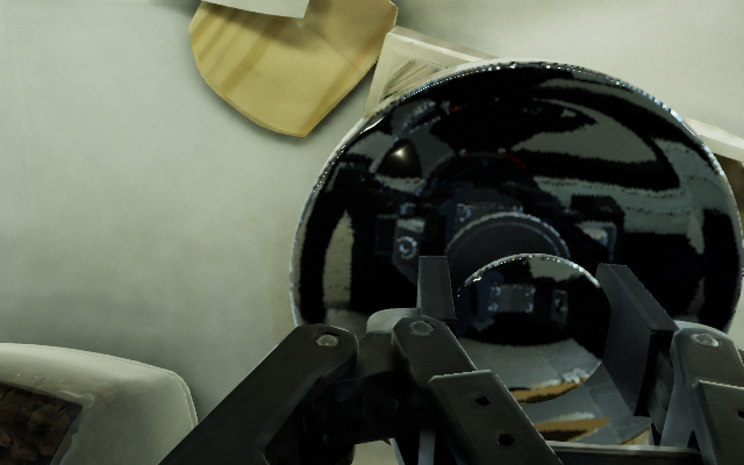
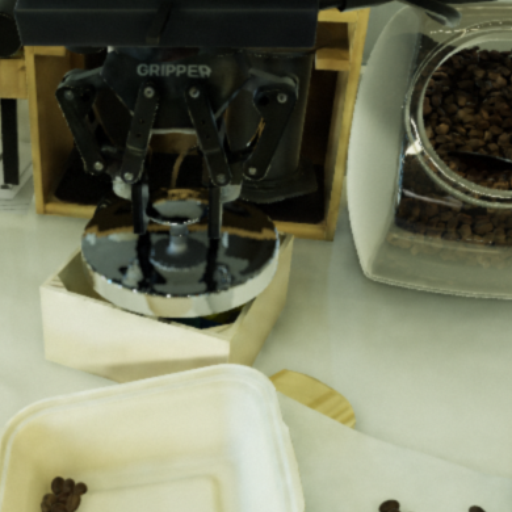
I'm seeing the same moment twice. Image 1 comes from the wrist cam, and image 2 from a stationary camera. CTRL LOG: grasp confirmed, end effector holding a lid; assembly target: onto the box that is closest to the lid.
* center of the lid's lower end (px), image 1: (502, 271)
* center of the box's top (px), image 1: (514, 291)
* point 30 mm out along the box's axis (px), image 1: (526, 337)
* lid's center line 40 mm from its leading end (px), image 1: (527, 334)
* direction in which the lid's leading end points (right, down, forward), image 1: [0.05, -0.33, 0.94]
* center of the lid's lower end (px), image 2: (178, 257)
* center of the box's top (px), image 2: (171, 259)
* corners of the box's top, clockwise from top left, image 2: (125, 195), (294, 234), (232, 343), (38, 287)
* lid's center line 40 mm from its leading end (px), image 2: (178, 204)
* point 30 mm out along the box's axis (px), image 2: (173, 221)
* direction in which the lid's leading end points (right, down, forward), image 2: [0.07, 0.82, 0.57]
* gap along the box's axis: 10.7 mm
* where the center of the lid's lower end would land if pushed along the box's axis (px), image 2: (178, 270)
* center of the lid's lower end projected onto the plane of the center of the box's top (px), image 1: (499, 257)
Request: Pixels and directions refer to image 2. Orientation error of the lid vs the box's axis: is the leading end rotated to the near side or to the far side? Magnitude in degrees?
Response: far side, 1°
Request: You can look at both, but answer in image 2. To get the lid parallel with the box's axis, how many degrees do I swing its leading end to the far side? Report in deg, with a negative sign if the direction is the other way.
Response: -1
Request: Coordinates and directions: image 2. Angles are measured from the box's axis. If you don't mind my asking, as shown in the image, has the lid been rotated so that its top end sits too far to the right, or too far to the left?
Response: Its top end sits 3° too far to the left.
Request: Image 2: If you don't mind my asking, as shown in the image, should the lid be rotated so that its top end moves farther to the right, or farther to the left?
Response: Its top end should move 3° farther to the right.
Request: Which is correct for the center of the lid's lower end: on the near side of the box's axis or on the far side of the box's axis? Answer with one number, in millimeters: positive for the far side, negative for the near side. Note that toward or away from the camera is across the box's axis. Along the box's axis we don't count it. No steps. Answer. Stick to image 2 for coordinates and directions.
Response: -12.3
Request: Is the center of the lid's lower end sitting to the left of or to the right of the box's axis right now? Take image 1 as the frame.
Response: left
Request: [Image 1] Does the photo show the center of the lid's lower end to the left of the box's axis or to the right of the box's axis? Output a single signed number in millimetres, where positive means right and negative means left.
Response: -1.7
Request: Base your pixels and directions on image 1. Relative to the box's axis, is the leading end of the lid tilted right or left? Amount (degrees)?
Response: left, 3°
